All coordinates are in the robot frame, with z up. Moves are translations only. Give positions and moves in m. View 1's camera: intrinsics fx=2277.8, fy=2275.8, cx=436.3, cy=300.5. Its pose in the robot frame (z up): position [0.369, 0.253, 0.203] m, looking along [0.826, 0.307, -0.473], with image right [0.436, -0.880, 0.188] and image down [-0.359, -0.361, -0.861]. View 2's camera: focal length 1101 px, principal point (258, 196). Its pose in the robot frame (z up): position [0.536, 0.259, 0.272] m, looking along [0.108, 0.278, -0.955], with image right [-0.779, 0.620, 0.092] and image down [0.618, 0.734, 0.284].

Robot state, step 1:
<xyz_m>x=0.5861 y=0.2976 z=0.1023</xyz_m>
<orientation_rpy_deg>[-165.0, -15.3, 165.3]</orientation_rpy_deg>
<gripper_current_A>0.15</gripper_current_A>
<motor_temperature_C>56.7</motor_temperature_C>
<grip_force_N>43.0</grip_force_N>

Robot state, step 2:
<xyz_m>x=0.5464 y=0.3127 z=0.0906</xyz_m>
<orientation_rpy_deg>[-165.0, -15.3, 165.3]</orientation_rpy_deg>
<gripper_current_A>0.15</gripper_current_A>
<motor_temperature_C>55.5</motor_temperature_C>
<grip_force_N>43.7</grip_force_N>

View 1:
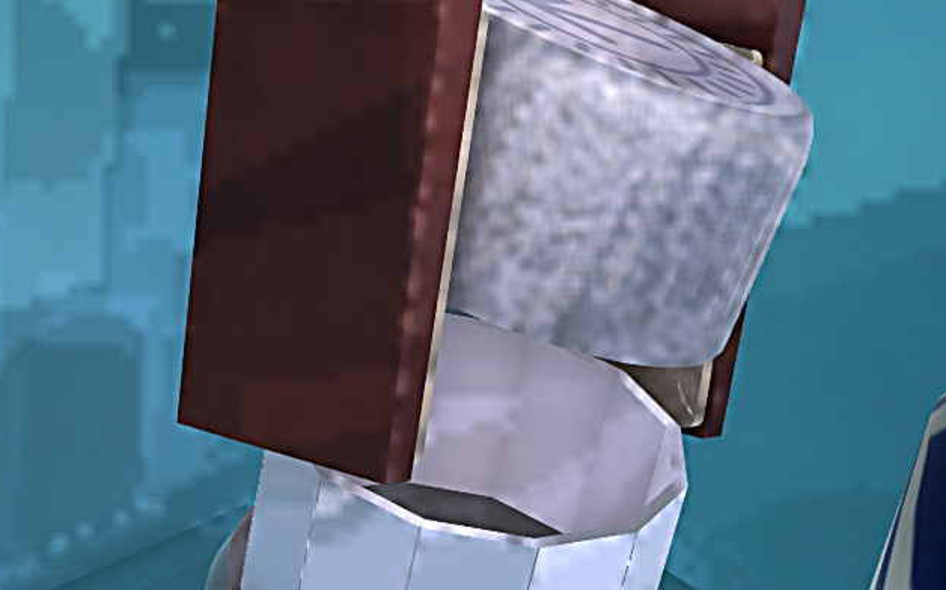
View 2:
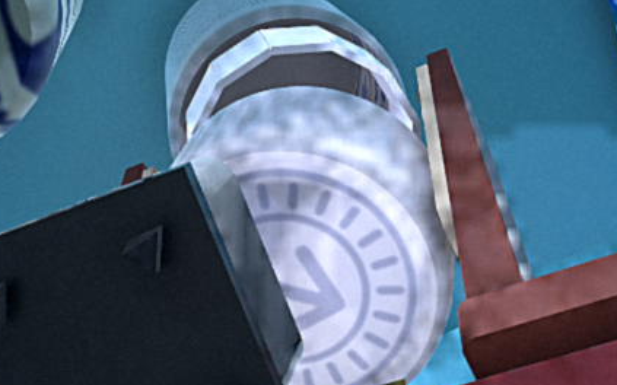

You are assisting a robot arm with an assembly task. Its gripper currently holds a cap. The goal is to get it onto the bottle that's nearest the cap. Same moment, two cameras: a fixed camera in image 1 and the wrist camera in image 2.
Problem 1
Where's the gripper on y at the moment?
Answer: 0.3127 m
